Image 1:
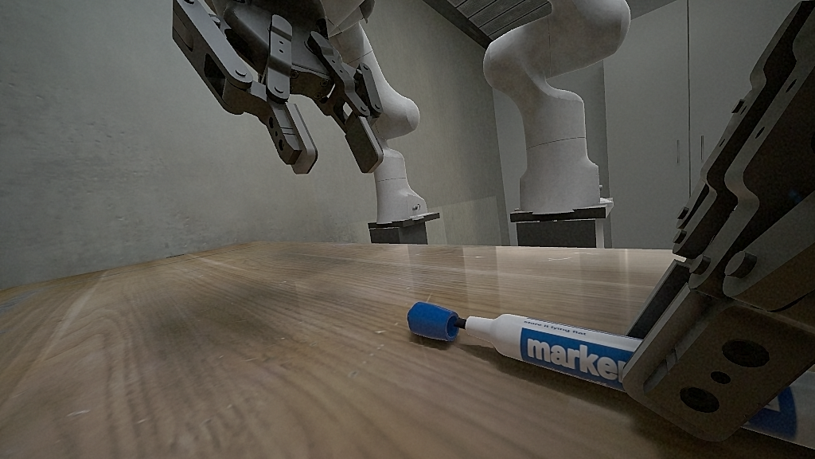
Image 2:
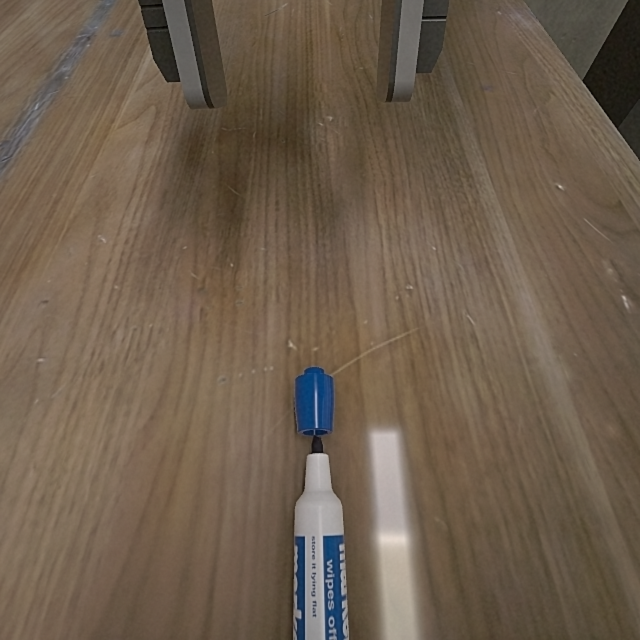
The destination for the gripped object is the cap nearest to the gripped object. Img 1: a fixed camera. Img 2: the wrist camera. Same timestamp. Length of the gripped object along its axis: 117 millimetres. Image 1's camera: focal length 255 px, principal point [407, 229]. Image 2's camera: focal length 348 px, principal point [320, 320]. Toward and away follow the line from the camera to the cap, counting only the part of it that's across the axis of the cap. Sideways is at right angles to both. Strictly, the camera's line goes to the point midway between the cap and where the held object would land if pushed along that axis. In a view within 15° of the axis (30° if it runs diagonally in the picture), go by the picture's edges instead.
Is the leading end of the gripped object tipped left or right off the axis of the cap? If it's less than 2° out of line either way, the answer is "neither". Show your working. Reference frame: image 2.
Leading end at [315, 433]
50 mm back along its center line: [318, 580]
If it were straight, that would be at [318, 580]
The difference has a component of 0.1 px left
At about 2.86 px/mm, that's 0.1 / 2.86 = 0.0 mm
Its back end leans asin(0.0 / 50) = 0° that way
=> neither
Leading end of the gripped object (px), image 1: [453, 323]
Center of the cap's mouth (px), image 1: [452, 326]
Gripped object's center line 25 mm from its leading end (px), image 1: [500, 334]
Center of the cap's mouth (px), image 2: [315, 432]
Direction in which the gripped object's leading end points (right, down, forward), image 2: [-0.02, -0.87, 0.50]
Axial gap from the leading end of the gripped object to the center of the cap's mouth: 0.8 mm
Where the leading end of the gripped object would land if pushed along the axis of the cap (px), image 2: [315, 431]
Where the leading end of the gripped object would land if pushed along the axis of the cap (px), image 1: [452, 322]
